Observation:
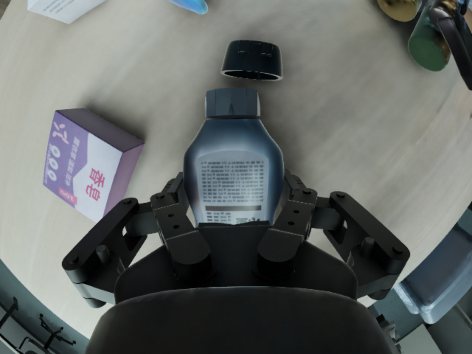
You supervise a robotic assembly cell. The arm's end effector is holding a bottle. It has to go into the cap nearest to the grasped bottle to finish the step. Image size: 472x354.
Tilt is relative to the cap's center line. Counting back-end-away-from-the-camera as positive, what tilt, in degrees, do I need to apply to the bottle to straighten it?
6 degrees

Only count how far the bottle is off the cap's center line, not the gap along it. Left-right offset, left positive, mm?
11.4 mm

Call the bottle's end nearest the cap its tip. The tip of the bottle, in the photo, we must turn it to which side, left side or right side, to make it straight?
right

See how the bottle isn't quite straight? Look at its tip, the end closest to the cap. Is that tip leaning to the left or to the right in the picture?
Left

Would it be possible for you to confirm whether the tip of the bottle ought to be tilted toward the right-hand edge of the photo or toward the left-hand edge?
It ought to be tilted toward the right-hand edge.
